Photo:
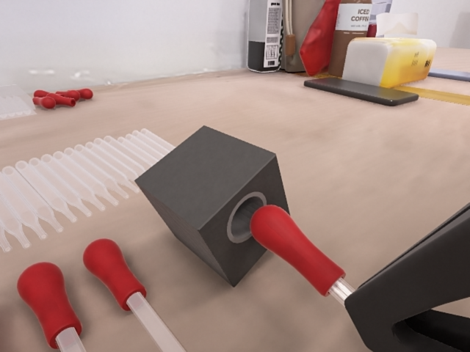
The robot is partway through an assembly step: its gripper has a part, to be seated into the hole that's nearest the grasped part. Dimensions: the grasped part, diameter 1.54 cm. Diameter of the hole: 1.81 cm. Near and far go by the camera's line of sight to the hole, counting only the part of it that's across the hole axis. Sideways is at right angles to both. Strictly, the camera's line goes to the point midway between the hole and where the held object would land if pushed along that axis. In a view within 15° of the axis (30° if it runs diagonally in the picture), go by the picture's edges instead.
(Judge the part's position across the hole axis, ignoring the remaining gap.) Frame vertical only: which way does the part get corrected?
Toward the bottom
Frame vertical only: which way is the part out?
Toward the top
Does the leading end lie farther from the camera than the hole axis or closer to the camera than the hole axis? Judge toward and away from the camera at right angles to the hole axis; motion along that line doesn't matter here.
farther
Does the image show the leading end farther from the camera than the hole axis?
yes
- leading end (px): [257, 213]
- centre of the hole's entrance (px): [247, 217]
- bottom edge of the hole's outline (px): [235, 238]
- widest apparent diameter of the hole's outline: 47 px
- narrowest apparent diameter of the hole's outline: 26 px
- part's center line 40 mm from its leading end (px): [341, 291]
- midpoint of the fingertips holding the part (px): [362, 315]
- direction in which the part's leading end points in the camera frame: [-0.61, -0.53, 0.58]
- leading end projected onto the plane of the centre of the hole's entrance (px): [254, 211]
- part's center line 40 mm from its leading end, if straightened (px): [353, 270]
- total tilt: 11°
